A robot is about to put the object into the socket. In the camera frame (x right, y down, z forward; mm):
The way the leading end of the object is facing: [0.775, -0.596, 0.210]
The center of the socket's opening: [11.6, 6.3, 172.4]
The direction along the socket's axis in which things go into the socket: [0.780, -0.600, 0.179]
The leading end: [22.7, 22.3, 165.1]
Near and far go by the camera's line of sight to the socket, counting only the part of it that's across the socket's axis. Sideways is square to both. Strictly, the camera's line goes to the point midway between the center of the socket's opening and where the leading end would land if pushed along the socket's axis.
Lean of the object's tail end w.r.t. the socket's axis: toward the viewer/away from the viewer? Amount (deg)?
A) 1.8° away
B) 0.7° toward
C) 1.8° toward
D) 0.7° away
C
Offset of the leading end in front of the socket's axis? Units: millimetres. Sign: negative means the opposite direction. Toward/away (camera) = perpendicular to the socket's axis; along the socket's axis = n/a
4.4
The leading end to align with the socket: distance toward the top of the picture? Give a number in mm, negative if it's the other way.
20.3
